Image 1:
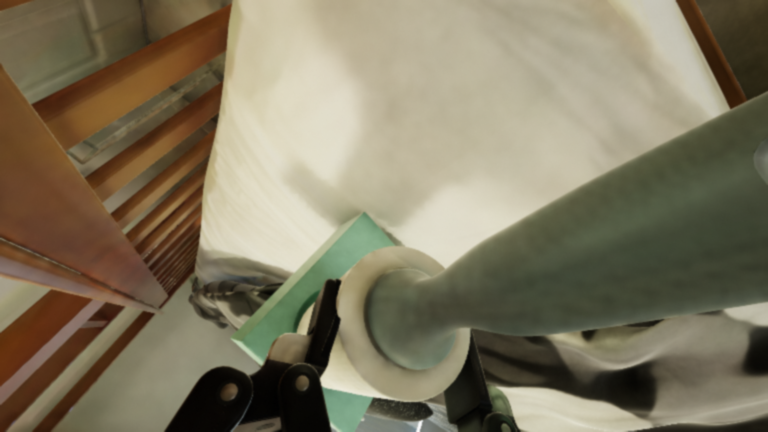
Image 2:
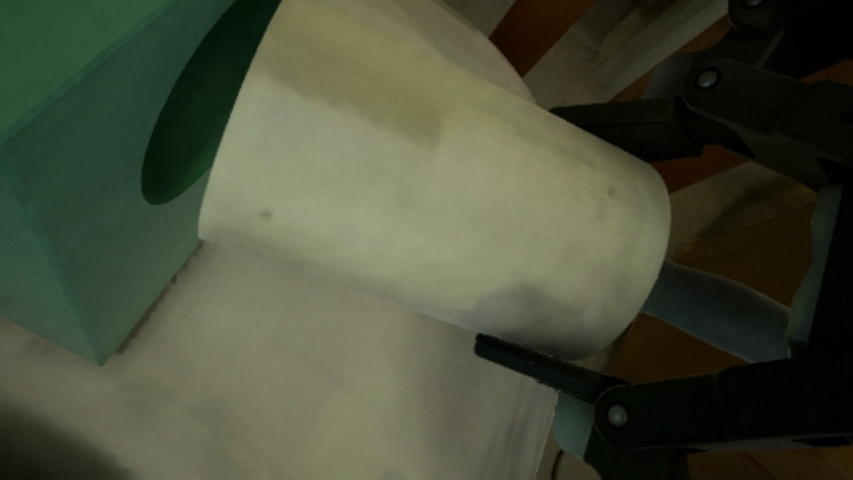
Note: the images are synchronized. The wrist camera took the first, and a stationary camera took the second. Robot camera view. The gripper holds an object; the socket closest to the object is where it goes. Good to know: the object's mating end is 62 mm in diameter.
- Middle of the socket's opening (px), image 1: [336, 329]
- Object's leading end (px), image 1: [341, 337]
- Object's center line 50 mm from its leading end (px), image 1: [367, 329]
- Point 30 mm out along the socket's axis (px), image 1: [355, 330]
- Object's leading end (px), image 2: [248, 114]
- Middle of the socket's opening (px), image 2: [225, 95]
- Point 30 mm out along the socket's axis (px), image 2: [332, 162]
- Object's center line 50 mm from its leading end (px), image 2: [435, 194]
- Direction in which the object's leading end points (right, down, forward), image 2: [-0.89, -0.35, -0.29]
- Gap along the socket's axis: 7.9 mm
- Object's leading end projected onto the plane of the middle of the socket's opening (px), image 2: [217, 95]
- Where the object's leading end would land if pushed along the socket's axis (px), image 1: [336, 337]

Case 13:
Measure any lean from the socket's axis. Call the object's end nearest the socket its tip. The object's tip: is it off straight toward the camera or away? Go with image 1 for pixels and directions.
Away, by 10°.

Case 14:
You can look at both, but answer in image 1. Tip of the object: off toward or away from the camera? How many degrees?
Away, 10°

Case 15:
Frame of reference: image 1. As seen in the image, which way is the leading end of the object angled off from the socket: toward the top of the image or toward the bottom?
bottom

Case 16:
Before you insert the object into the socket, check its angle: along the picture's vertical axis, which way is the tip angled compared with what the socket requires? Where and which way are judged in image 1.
Down

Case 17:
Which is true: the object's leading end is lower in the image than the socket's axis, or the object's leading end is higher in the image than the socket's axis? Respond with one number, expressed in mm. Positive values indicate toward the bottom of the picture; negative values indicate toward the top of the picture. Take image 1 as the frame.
5.0

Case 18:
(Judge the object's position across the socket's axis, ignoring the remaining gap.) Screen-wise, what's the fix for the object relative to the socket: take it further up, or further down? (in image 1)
Take it further up on the screen.
